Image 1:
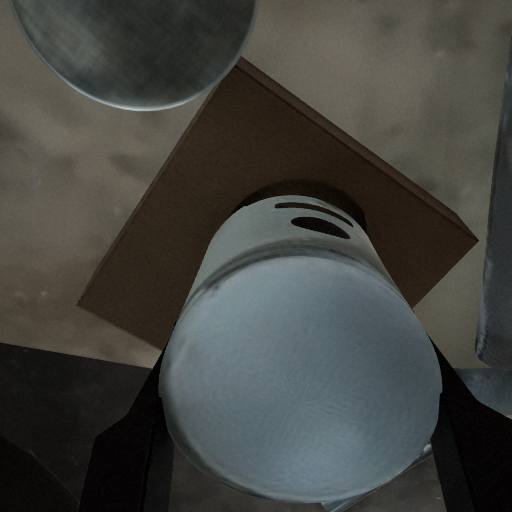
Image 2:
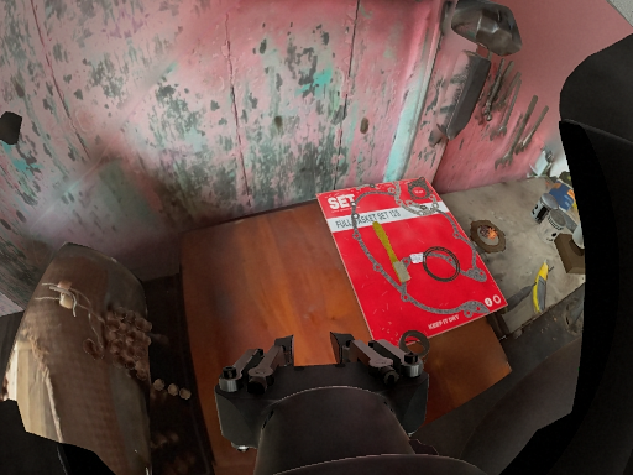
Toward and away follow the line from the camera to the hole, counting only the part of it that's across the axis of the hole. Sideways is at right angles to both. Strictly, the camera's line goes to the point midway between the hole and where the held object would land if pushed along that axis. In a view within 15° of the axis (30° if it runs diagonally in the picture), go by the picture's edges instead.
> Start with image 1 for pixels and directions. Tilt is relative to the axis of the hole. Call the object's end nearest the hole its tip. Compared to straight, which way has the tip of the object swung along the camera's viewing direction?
Away from the camera

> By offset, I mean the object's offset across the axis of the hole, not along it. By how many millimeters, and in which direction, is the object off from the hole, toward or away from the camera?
4.2 mm toward the camera

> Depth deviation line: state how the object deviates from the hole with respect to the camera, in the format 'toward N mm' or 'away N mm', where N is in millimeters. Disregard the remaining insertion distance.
toward 4.2 mm

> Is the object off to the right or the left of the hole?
It's off to the left.

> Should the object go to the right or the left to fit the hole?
It should go to the right.
